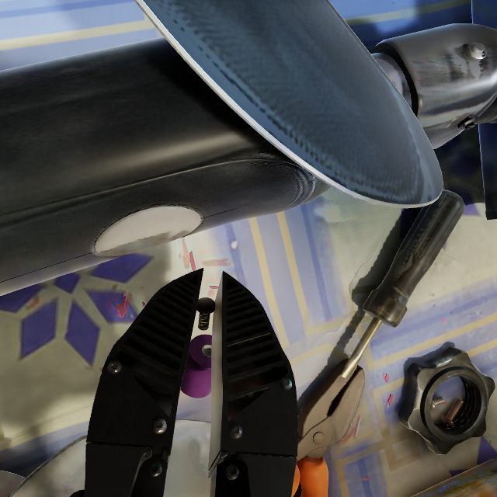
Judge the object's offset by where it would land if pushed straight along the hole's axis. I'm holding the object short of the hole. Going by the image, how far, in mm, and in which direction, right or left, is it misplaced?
6.1 mm, left
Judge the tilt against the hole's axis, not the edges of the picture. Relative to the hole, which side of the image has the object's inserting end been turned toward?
Right
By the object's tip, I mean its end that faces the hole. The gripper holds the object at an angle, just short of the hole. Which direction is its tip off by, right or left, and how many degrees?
Right, 11 degrees
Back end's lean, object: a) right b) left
b
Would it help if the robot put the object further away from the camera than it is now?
Yes
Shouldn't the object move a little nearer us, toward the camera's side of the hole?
No
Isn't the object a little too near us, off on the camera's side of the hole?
Yes
